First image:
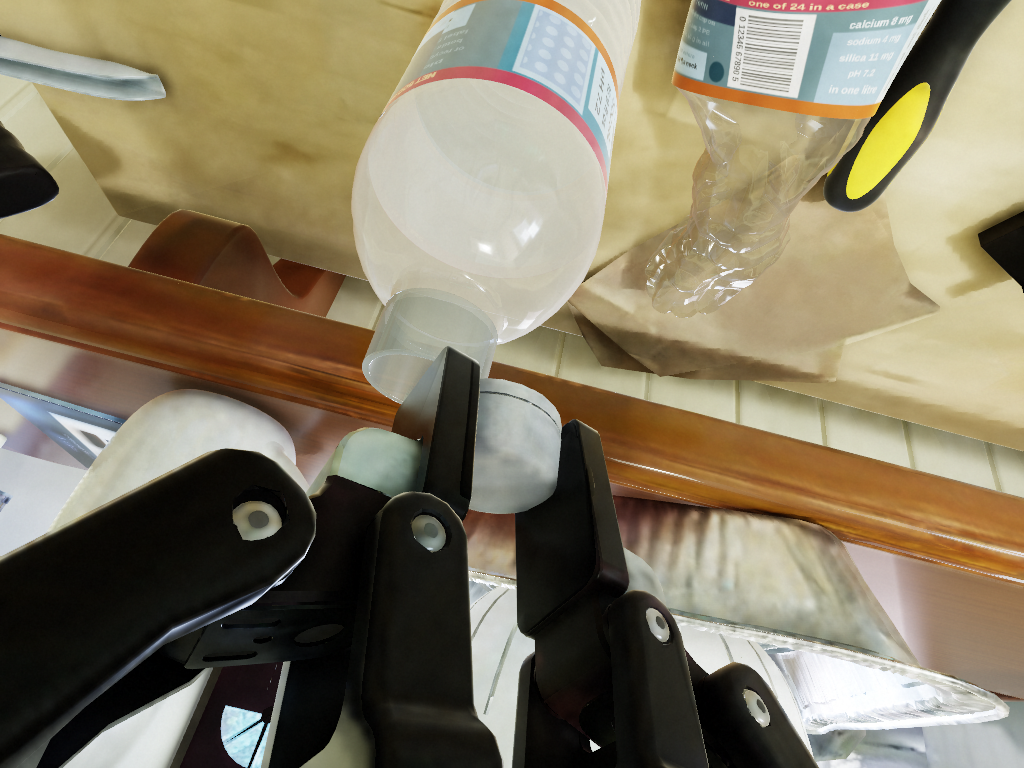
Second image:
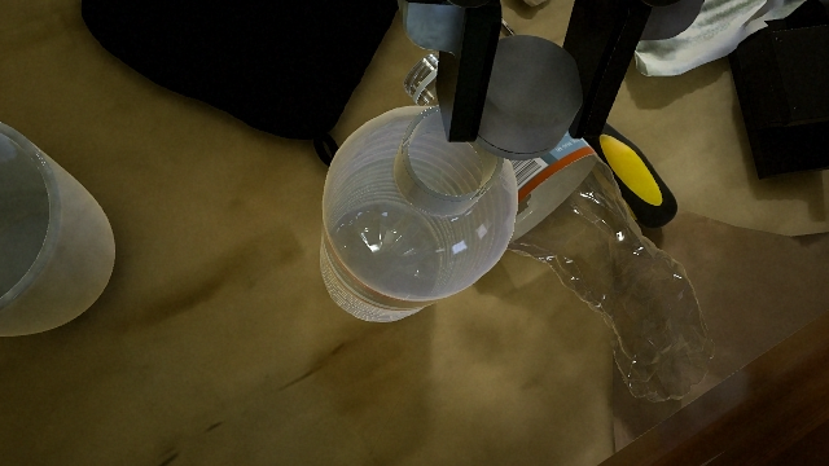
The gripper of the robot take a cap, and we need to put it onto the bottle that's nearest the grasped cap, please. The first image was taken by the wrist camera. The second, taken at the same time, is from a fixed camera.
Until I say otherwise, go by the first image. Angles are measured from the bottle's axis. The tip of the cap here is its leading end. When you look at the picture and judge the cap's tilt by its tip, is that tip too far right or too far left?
The tip is too far left.

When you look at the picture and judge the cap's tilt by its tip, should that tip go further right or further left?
The tip should go further right.

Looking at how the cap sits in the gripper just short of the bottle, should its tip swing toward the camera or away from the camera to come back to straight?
Its tip should swing 11.2° toward the camera.

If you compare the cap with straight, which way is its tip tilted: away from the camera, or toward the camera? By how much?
Away from the camera, 11.2 degrees
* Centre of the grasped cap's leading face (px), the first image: (497, 419)
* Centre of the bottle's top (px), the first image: (421, 386)
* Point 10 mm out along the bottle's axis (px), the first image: (407, 428)
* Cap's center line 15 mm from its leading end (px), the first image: (487, 482)
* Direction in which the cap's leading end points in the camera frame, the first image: [0.12, -0.75, 0.65]
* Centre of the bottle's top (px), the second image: (454, 151)
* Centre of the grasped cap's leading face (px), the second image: (514, 115)
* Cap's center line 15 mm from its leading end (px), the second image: (530, 78)
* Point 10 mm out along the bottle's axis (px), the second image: (463, 137)
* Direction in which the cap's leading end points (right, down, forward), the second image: [-0.10, 0.38, 0.92]
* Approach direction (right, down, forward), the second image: [-0.15, 0.19, 0.97]
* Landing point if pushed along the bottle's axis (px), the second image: (510, 120)
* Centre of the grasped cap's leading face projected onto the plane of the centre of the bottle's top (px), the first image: (501, 404)
